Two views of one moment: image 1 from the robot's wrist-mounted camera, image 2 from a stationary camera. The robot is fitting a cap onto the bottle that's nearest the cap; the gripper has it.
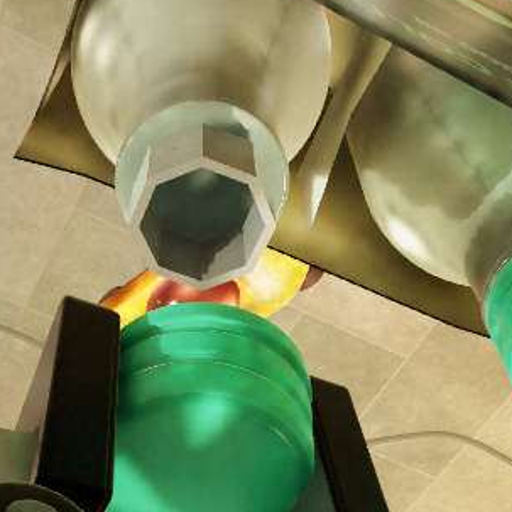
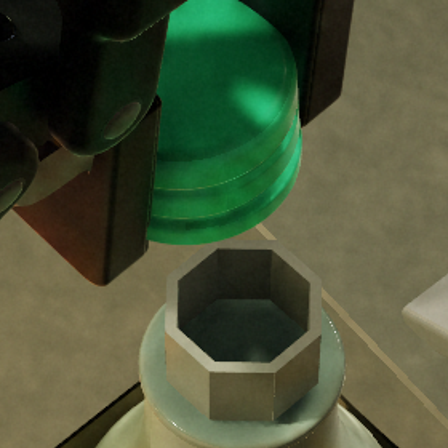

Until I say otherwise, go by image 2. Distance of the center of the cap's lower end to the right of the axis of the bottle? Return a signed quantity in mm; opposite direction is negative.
-6.4

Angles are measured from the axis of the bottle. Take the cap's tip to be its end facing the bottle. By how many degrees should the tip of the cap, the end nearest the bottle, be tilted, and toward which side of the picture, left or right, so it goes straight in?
3° to the left

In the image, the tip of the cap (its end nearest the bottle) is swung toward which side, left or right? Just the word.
right

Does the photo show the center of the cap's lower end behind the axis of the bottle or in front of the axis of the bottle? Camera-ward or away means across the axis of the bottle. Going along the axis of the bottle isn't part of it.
behind

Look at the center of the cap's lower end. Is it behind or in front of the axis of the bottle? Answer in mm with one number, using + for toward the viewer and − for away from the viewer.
-2.8

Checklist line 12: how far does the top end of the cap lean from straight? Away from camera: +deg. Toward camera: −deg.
4°

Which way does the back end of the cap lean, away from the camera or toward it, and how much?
Away from the camera, 4 degrees.
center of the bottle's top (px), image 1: (201, 226)
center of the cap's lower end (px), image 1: (202, 386)
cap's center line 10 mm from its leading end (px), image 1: (198, 445)
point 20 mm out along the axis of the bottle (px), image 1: (202, 302)
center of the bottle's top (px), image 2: (244, 304)
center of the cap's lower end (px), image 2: (190, 158)
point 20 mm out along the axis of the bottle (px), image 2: (246, 215)
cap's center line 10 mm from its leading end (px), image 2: (185, 103)
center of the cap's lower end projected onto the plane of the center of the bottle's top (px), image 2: (191, 284)
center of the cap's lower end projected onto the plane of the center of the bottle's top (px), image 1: (201, 270)
